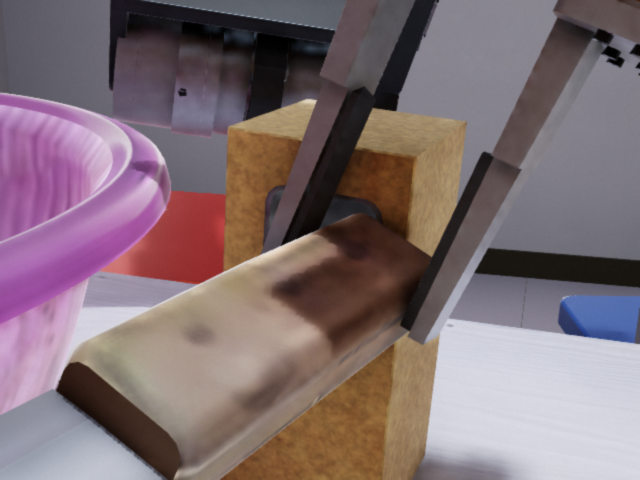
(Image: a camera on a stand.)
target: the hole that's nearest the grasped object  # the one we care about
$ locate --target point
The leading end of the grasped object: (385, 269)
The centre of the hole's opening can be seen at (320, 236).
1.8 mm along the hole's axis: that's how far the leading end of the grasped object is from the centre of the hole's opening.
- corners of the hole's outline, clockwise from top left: (271, 186), (379, 205), (371, 287), (266, 264)
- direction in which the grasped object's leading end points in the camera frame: [0.47, -0.22, 0.85]
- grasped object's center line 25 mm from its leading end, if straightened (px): (354, 301)
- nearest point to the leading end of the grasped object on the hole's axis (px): (318, 238)
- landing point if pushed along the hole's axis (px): (387, 267)
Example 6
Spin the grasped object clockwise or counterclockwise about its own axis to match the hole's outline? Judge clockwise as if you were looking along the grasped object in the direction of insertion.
counterclockwise
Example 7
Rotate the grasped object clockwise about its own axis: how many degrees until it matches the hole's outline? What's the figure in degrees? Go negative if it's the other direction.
-22
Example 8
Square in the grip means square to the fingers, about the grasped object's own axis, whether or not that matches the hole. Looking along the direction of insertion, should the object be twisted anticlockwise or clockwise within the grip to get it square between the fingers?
anticlockwise
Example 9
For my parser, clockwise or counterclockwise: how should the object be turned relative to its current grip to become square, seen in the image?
counterclockwise
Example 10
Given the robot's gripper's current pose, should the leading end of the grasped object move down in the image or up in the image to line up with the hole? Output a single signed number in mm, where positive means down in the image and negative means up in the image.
-7
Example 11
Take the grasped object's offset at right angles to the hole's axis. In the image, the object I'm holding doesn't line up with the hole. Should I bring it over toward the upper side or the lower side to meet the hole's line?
upper
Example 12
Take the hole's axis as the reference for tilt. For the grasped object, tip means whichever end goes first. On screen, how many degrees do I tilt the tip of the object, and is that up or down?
3°, up
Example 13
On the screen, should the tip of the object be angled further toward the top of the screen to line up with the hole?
Yes
